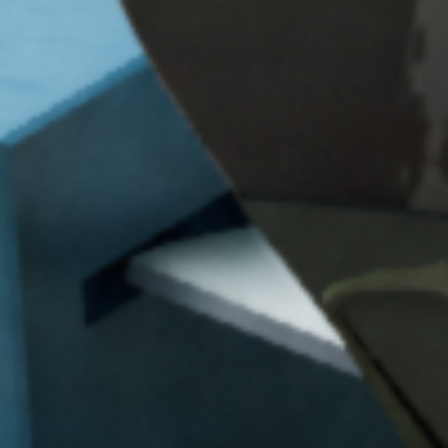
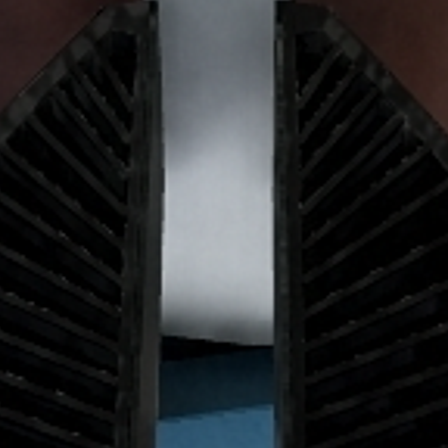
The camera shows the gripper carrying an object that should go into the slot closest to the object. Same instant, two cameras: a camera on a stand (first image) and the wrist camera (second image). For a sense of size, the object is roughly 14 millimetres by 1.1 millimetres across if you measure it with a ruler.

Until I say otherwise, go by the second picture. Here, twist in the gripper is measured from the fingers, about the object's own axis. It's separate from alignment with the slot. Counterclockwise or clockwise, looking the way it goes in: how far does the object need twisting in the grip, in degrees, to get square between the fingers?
counterclockwise, 6 degrees
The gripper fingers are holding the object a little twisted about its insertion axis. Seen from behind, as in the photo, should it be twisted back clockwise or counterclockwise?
Counterclockwise
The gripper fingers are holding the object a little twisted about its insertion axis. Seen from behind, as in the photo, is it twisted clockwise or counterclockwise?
Clockwise
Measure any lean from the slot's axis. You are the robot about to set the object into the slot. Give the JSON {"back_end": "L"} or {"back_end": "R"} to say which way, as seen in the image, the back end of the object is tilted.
{"back_end": "R"}
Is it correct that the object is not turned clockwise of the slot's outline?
No
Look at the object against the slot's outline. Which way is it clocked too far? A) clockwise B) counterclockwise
A
